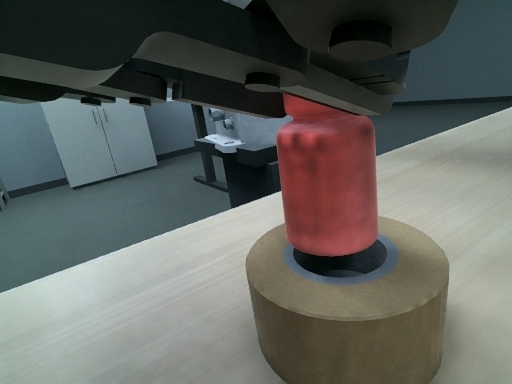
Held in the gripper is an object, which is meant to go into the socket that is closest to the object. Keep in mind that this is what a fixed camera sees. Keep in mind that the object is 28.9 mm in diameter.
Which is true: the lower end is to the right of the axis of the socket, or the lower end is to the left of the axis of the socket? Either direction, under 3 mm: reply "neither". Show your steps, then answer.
Lower end at (330, 233), socket at (338, 250)
Gap along the axis ≈ 7.9 mm
Pushed straight in, it lands at (332, 255)
Its miss has a component of 6.2 px to the left
Scale that way ≈ 3.05 px/mm
Offset = 6.2 / 3.05 = 2.0 mm
So: neither
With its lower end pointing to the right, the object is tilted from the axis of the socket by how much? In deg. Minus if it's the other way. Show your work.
Lower end at (330, 233)
30 mm back along its center line: (324, 142)
If it were straight, that would be at (324, 142)
The difference has a component of 0.5 px to the left
At about 3.49 px/mm, that's 0.5 / 3.49 = 0.1 mm
Its tail end leans asin(0.1 / 30) = 0° that way
So: 0
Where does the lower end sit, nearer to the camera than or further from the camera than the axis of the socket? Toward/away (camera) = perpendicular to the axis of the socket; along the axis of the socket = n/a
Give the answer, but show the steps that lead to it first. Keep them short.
Lower end at (330, 233), socket at (338, 250)
Gap along the axis ≈ 7.9 mm
Pushed straight in, it lands at (332, 255)
Its miss has a component of 4.6 px nearer to the camera
Scale that way ≈ 1.57 px/mm
Offset = 4.6 / 1.57 = 2.9 mm
So: nearer
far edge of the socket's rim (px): (336, 229)
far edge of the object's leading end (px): (330, 215)
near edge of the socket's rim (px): (340, 277)
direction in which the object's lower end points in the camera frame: [0.14, 0.94, 0.31]
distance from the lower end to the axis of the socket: 3.5 mm
